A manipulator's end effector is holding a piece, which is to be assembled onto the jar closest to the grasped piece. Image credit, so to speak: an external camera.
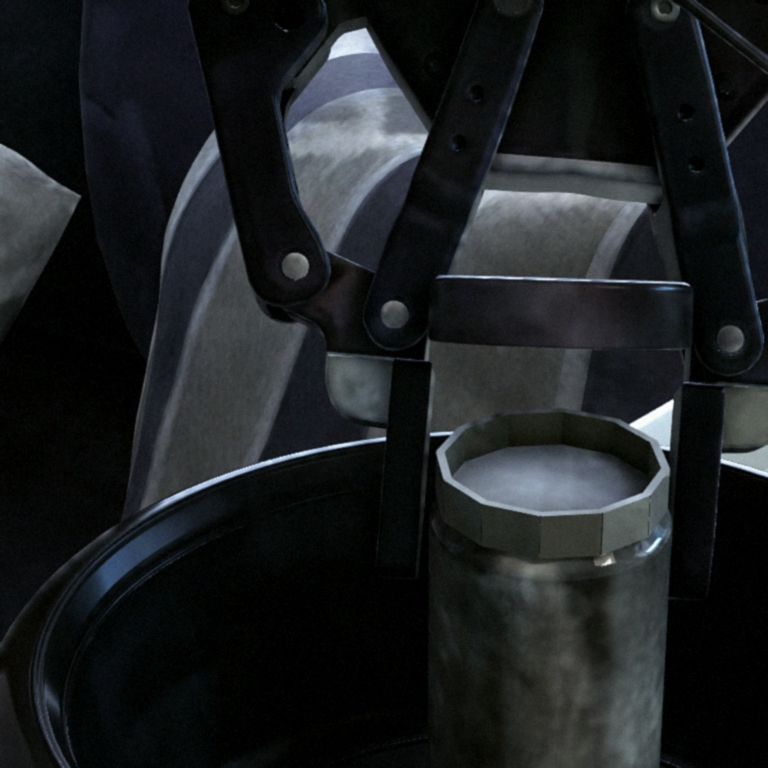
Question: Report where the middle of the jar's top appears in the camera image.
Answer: (552, 459)

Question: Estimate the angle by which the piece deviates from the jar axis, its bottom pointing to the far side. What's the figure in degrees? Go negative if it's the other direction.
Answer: -23

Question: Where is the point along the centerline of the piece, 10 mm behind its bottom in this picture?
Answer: (561, 285)

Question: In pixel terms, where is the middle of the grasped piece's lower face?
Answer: (559, 344)

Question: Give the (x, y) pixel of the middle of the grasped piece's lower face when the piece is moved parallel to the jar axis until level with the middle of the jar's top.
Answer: (557, 412)

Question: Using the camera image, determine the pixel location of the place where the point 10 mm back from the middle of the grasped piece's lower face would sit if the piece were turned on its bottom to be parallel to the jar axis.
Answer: (561, 290)

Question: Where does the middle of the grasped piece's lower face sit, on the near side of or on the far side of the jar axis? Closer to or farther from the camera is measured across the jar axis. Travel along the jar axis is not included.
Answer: Far side

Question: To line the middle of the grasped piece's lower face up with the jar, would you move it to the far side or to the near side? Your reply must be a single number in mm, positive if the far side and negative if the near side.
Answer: -17.8

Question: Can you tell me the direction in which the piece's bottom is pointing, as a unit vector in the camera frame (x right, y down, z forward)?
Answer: [-0.03, 1.00, 0.05]

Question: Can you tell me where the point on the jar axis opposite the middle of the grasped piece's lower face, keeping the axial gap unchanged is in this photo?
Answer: (554, 390)

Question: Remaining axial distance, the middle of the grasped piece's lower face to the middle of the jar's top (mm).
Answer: 12.9 mm

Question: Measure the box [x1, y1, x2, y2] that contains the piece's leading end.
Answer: [428, 338, 691, 350]

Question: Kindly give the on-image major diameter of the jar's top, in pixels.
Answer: 232 px

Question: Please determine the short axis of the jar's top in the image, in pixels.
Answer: 108 px

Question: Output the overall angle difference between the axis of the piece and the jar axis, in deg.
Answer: 23 degrees
